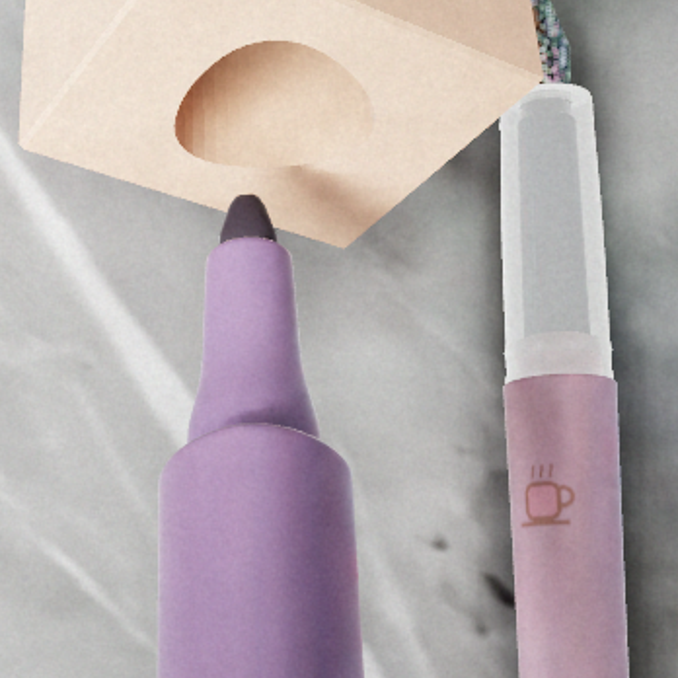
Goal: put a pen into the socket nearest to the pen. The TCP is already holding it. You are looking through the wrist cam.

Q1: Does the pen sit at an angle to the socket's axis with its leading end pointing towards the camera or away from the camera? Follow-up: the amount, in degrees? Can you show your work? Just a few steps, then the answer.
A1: Leading end at (247, 191)
30 mm back along its center line: (256, 510)
If it were straight, that would be at (261, 509)
The difference has a component of 0.9 px away from the camera
At about 5.0 px/mm, that's 0.9 / 5.0 = 0.2 mm
Its rear end leans asin(0.2 / 30) = 0° that way
Final answer: 0 degrees
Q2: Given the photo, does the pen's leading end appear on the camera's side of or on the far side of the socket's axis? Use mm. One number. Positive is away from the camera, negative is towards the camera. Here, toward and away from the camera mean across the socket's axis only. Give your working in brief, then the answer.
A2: Leading end at (247, 191), socket at (274, 112)
Gap along the axis ≈ 5.7 mm
Pushed straight in, it lands at (245, 139)
Its miss has a component of 25.5 px away from the camera
Scale that way ≈ 6.97 px/mm
Offset = 25.5 / 6.97 = 3.7 mm
Final answer: 3.7
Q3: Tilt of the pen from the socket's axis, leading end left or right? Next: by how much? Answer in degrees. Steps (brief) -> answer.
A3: Leading end at (247, 191)
30 mm back along its center line: (256, 510)
If it were straight, that would be at (261, 509)
The difference has a component of 5.5 px left
At about 12.86 px/mm, that's 5.5 / 12.86 = 0.4 mm
Its rear end leans asin(0.4 / 30) = 1° that way, so its leading end points right
Final answer: 1 degree right
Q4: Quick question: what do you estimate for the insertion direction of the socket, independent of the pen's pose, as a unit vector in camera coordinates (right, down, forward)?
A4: [-0.04, -0.88, 0.48]
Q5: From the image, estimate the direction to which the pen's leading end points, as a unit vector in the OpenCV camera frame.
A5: [-0.02, -0.88, 0.48]
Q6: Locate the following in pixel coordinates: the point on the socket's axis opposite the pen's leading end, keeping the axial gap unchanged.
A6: (277, 165)
